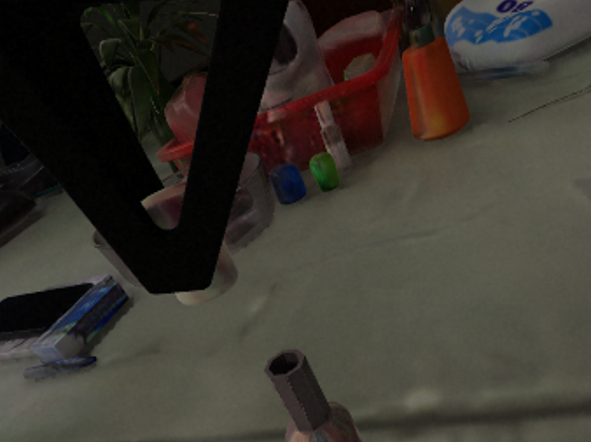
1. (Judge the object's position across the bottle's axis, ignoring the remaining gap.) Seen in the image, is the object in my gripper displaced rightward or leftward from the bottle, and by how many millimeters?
Leftward, 7.9 mm
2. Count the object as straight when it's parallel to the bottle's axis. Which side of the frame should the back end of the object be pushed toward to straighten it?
Left
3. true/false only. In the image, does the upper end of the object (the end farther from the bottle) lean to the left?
false
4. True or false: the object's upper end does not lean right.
false
